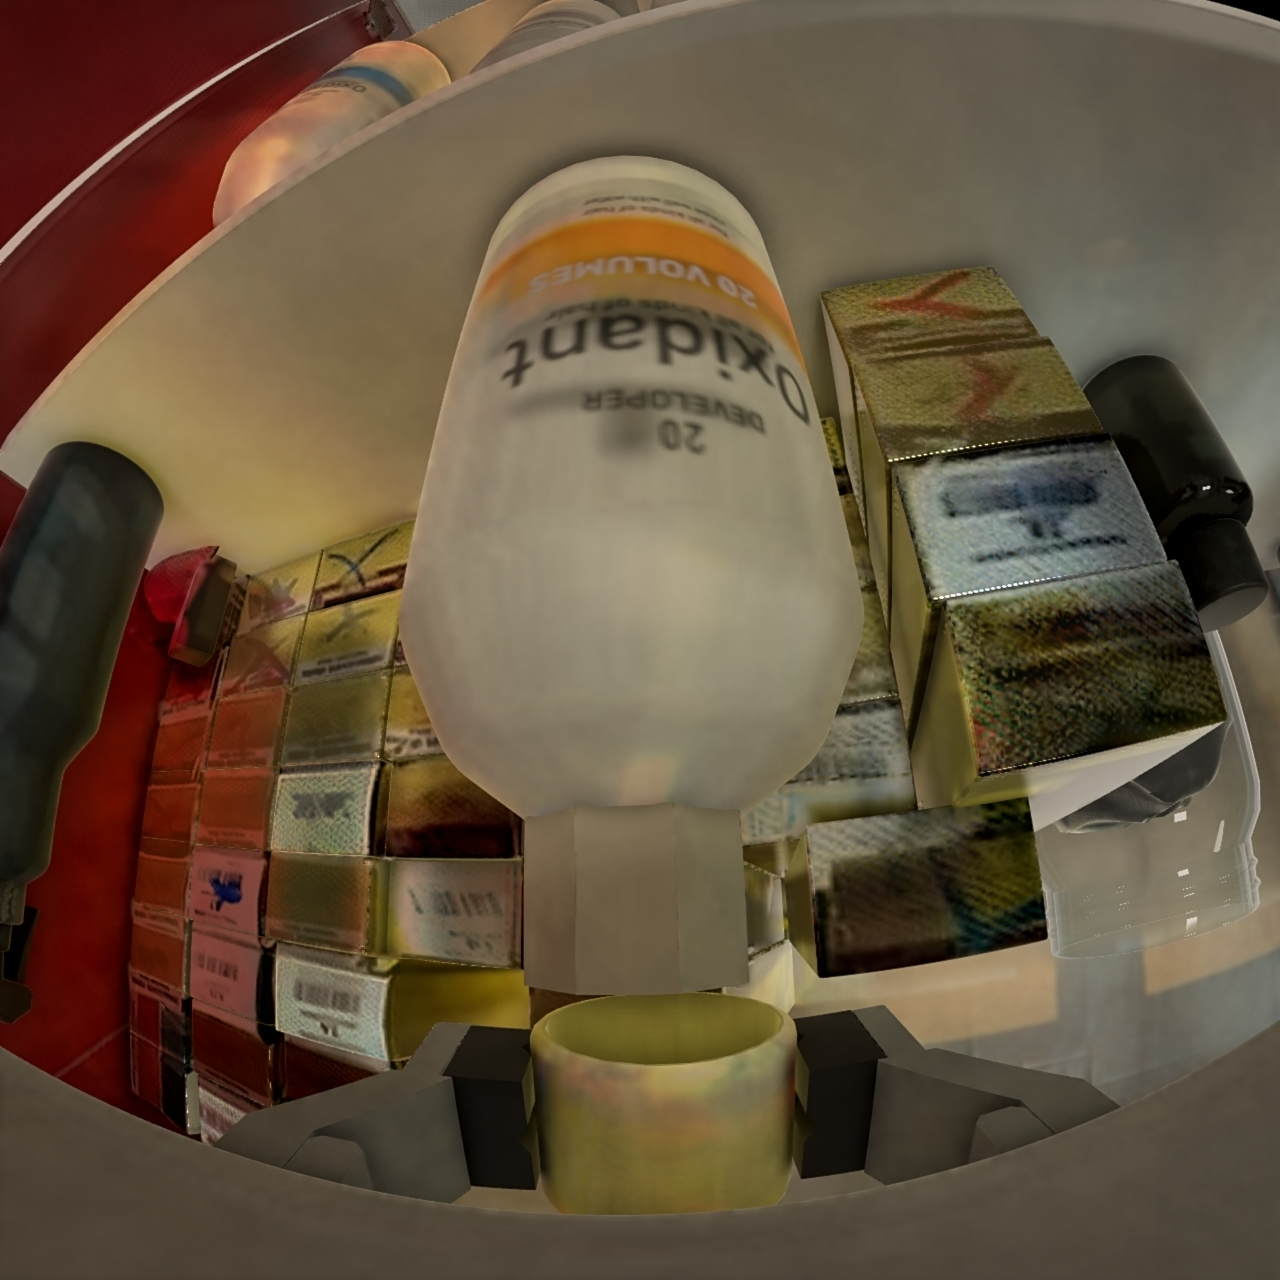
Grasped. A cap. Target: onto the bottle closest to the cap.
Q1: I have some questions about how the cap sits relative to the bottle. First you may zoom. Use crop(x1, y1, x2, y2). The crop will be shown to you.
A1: crop(460, 800, 940, 1280)
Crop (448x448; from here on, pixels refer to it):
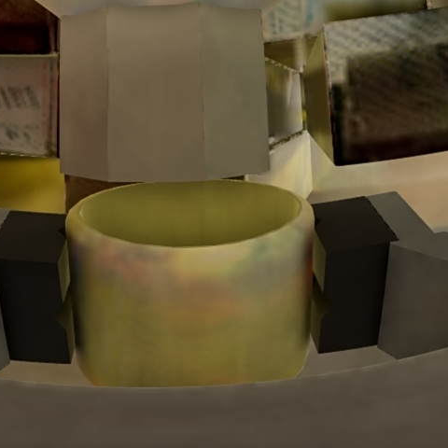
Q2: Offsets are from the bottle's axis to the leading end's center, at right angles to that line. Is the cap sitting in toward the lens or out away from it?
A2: out
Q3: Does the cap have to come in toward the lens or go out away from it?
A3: in
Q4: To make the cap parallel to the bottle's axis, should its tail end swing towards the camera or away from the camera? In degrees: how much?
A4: towards, 9 degrees
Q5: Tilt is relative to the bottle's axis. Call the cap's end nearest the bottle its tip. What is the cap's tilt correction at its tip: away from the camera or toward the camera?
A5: The tip needs 9° away from the camera.
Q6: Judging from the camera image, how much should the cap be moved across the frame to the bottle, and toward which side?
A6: 3 mm toward the left
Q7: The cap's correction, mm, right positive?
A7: -3 mm
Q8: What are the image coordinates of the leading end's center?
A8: (189, 207)
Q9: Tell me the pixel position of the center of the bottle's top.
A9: (167, 171)
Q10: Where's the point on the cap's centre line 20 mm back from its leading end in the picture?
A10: (192, 328)
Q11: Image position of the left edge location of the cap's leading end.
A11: (66, 207)
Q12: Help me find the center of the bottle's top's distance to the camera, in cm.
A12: 8.3 cm
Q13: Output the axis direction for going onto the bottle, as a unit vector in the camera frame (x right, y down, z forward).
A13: [-0.02, -0.90, 0.43]
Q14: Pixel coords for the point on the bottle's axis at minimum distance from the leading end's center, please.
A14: (168, 211)
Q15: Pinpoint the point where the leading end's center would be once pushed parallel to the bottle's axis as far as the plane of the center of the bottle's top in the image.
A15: (188, 168)
